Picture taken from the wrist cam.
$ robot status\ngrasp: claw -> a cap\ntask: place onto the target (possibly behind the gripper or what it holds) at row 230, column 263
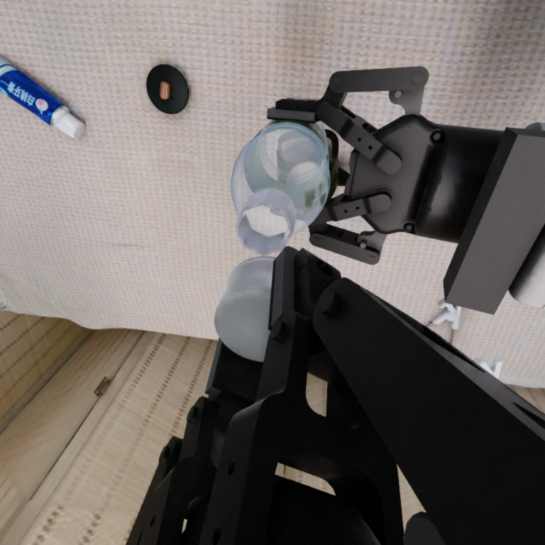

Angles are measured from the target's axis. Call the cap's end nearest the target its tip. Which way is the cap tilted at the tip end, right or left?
Right
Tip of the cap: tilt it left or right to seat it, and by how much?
Left by 2°
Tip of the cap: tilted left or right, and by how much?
Right by 2°
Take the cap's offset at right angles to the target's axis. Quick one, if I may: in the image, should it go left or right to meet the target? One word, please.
left
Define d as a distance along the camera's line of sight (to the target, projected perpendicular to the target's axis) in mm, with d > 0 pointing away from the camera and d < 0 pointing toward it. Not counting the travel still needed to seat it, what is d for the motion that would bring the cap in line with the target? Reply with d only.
-10
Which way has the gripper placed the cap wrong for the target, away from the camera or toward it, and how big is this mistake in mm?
Away from the camera, 10 mm.
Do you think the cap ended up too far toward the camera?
No
